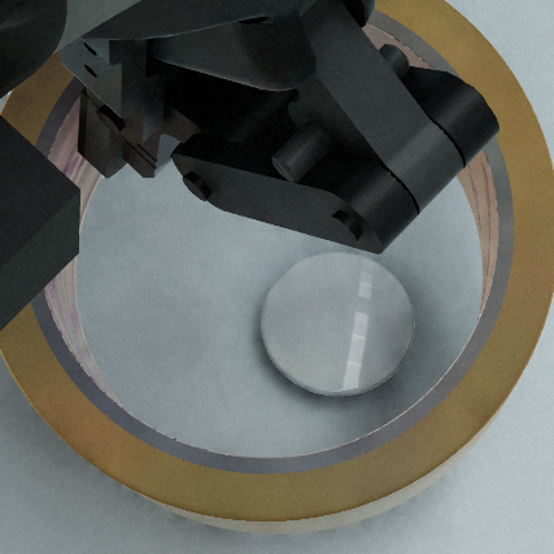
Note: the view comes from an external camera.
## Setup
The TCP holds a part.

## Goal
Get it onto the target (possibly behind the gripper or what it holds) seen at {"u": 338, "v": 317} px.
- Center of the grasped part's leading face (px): (279, 274)
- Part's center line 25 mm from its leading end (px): (274, 254)
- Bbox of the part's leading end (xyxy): [19, 20, 538, 534]
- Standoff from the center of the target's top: 20.3 mm
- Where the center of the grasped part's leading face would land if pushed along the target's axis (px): (278, 315)
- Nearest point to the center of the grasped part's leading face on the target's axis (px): (342, 276)

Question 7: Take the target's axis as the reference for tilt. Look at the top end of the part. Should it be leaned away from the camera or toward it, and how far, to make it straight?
Away from the camera, 15 degrees

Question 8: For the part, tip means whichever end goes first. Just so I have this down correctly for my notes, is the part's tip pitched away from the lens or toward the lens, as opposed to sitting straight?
Away

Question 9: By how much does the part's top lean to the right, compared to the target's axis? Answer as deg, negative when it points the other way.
-2

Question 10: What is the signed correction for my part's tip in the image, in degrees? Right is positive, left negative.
-2°
